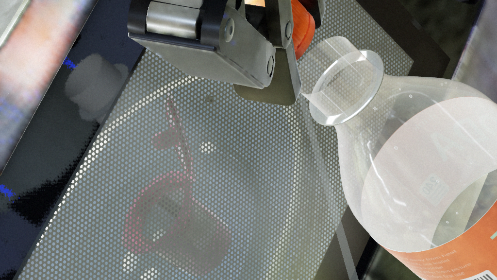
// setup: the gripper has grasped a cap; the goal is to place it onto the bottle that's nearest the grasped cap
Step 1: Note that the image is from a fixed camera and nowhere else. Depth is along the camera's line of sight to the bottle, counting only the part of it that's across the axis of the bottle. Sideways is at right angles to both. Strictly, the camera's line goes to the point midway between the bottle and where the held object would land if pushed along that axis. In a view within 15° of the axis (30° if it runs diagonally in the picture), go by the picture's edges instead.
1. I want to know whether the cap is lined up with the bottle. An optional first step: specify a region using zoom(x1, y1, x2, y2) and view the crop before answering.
zoom(190, 0, 460, 270)
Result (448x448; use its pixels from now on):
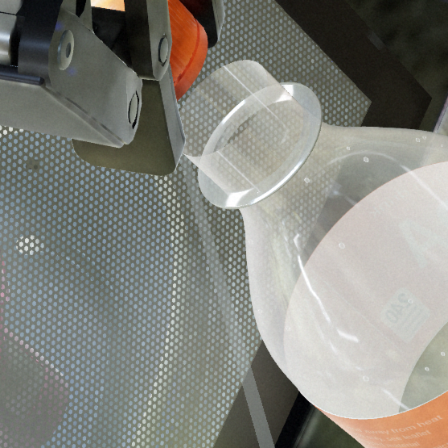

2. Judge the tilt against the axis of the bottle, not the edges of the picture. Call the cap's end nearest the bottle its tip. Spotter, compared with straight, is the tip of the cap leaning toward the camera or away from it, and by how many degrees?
Away from the camera, 2°

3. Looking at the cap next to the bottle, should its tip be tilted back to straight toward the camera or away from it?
Its tip should be tilted back toward the camera.

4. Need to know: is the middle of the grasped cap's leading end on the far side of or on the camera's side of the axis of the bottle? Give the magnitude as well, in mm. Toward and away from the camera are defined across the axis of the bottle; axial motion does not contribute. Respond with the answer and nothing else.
Camera's side, 4.2 mm

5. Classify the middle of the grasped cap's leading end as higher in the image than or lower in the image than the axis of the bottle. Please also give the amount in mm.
Lower, 5.1 mm

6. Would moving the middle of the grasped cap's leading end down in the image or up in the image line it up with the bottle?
Up

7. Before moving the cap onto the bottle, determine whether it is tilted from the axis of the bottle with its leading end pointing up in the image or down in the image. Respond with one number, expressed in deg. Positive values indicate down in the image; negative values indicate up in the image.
3
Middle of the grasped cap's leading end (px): (148, 73)
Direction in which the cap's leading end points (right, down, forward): [0.59, 0.57, 0.58]
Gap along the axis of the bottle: 34.6 mm
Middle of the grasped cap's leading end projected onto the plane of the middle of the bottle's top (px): (248, 167)
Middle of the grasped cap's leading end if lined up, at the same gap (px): (157, 48)
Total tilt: 4°
